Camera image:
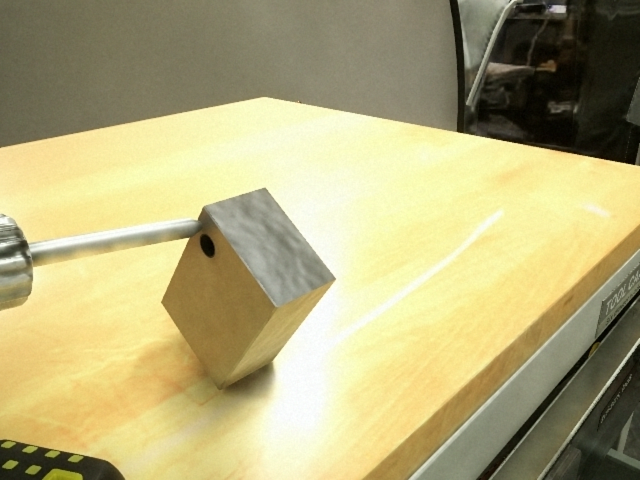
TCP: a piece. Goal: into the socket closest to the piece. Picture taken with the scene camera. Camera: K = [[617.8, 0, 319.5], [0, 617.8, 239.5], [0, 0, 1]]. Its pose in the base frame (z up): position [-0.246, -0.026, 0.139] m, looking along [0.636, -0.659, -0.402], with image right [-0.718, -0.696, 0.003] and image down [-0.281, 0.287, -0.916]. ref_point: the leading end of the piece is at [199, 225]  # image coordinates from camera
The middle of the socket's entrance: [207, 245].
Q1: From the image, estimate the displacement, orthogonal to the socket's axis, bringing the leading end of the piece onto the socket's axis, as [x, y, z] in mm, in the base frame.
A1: [-2.9, 0.0, -6.2]
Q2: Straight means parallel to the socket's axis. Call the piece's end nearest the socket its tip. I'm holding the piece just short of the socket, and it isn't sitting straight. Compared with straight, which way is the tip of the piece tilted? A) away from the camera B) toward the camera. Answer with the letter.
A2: A
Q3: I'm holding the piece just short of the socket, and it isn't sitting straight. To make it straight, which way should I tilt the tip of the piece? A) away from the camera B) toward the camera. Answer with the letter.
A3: B
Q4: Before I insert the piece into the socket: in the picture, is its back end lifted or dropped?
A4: Lifted
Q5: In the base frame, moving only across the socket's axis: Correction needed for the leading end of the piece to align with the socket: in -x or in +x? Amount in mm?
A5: -x, 2.9 mm
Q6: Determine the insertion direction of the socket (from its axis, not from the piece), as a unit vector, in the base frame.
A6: [0.00, -1.00, 0.00]
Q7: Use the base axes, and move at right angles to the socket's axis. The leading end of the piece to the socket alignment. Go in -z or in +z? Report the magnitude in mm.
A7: -z, 6.2 mm
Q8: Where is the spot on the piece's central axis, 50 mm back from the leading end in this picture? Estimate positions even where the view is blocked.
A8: [42, 249]
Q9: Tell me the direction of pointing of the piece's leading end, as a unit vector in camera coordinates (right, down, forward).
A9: [0.68, -0.14, 0.72]
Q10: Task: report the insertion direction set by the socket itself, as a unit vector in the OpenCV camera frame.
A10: [0.70, -0.29, 0.66]
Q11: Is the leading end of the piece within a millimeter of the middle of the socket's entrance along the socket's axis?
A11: yes
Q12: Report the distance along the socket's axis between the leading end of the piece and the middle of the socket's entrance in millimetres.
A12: 0.4 mm
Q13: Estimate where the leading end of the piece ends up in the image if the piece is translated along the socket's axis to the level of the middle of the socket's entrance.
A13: [200, 225]
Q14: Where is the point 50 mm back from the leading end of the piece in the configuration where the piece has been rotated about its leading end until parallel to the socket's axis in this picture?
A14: [45, 276]
